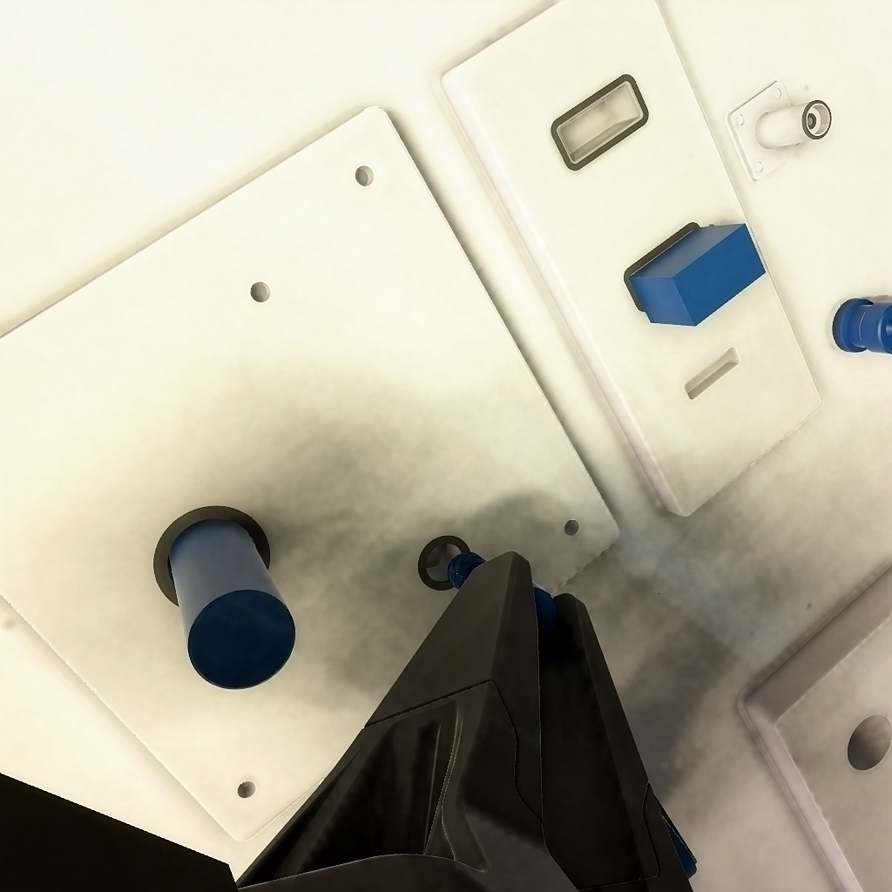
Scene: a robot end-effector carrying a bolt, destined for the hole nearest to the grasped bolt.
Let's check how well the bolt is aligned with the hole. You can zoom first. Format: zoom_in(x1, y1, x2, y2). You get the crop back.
zoom_in(410, 510, 520, 620)
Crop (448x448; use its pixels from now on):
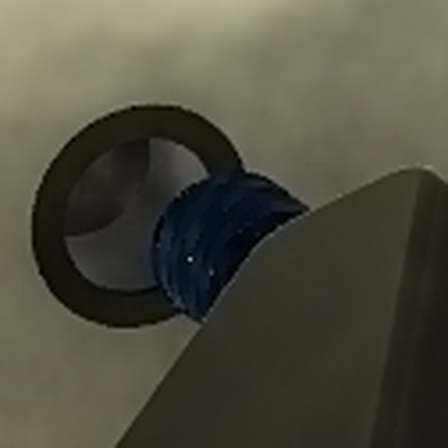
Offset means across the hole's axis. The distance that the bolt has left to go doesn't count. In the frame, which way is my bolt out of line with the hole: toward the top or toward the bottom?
top
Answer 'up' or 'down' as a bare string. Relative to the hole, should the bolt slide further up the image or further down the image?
down
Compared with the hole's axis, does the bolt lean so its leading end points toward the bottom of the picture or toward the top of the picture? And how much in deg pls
0°
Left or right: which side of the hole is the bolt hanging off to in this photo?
right
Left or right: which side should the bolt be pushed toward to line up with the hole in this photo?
left
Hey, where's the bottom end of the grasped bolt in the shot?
(221, 241)
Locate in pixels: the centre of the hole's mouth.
(141, 217)
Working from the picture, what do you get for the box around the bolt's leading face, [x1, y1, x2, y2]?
[148, 166, 293, 315]
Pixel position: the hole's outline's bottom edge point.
(141, 295)
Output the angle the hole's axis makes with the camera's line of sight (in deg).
29°
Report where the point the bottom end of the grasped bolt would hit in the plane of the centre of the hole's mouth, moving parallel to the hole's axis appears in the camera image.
(162, 192)
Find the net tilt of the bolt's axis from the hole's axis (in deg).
1°
